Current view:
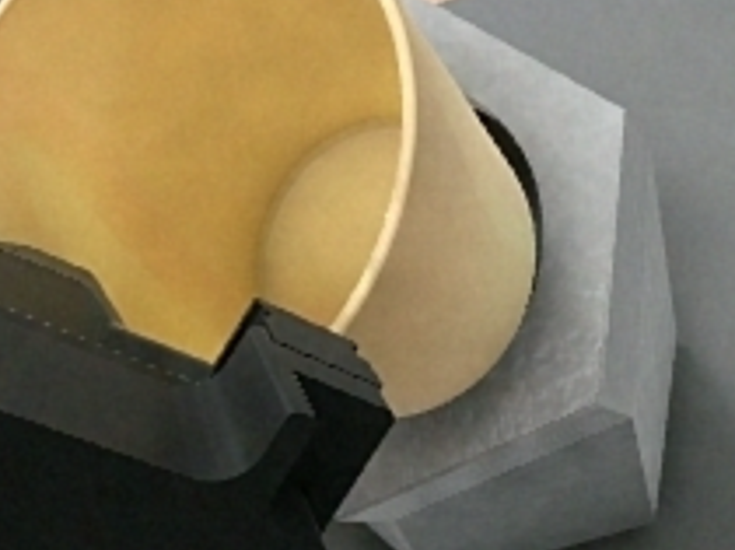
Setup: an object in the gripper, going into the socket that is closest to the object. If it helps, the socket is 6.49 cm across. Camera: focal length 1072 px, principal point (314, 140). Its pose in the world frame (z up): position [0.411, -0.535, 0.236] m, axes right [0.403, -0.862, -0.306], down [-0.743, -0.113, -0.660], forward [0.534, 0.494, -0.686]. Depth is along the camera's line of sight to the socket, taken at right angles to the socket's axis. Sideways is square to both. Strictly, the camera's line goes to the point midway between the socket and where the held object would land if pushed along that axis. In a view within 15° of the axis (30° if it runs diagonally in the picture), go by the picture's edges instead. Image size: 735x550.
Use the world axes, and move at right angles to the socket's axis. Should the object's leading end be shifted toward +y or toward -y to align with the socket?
+y
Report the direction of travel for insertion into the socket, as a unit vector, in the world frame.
[0.42, 0.00, -0.91]
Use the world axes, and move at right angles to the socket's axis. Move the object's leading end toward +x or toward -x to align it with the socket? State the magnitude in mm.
+x, 3 mm
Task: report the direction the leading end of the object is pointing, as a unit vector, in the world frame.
[0.43, -0.03, -0.90]
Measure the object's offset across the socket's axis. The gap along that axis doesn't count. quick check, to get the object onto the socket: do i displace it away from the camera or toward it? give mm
away from the camera, 5 mm
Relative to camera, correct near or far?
Far
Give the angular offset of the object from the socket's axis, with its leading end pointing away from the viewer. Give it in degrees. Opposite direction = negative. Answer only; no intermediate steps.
-1.2
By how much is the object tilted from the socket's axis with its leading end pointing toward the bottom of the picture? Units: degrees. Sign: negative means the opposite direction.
-1.4
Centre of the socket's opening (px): (375, 238)
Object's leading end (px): (388, 259)
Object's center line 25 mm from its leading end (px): (326, 232)
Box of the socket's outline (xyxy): [229, 77, 541, 412]
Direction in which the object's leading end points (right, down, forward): [0.47, 0.28, 0.84]
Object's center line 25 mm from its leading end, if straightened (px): (330, 230)
